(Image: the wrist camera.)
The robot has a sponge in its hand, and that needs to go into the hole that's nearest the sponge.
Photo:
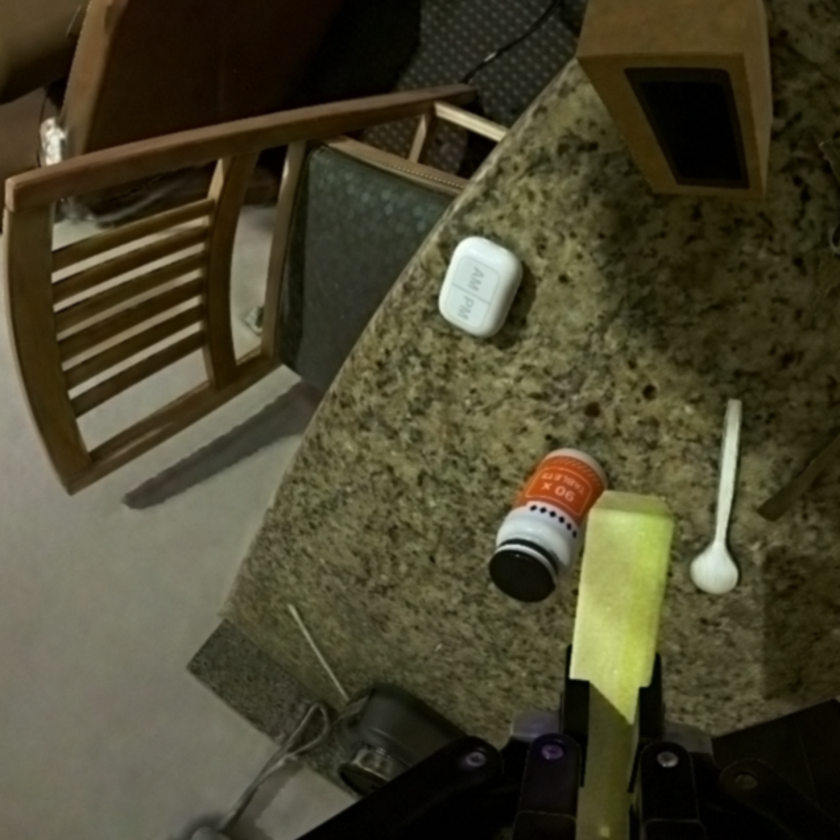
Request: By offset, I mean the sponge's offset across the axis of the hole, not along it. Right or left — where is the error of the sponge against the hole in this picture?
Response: Left

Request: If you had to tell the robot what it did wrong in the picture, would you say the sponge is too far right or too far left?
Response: I'd say it's too far left.

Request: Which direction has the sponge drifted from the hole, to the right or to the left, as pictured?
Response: It has drifted to the left.

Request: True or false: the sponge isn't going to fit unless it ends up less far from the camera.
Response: False
